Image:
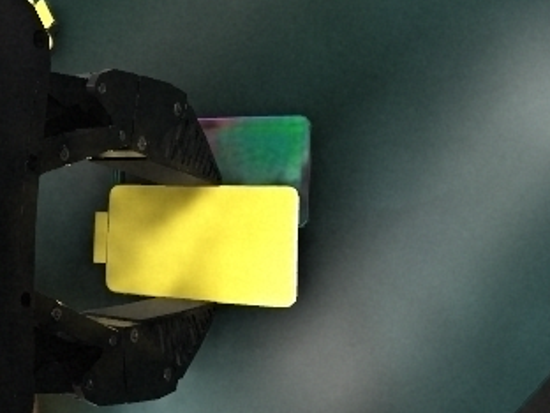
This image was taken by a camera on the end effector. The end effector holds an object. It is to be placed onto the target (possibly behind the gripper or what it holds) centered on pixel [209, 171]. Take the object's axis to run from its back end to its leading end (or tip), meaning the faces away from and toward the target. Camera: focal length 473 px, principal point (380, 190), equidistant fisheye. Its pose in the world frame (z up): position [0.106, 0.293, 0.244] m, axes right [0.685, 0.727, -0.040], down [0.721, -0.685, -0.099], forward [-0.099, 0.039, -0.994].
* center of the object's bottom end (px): (194, 242)
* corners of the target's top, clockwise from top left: (127, 121), (311, 114), (308, 228), (120, 223)
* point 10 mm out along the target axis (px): (200, 168)
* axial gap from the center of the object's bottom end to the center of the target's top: 5.8 mm
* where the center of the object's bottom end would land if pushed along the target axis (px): (199, 242)

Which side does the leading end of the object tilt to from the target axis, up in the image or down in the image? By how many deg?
down, 1°

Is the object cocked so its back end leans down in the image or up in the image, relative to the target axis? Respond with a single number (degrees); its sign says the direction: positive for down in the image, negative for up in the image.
-1

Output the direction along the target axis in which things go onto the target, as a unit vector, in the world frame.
[0.00, 0.00, -1.00]

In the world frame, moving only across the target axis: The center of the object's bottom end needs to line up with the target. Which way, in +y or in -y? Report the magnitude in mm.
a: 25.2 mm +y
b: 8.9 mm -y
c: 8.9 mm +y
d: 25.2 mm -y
a

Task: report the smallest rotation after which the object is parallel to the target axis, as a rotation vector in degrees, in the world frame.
[1, 2, 0]

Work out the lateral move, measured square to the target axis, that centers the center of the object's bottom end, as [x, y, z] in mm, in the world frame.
[-21.1, 25.2, 0.0]

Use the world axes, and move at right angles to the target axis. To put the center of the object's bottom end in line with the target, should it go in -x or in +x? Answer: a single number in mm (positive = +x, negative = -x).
-21.1
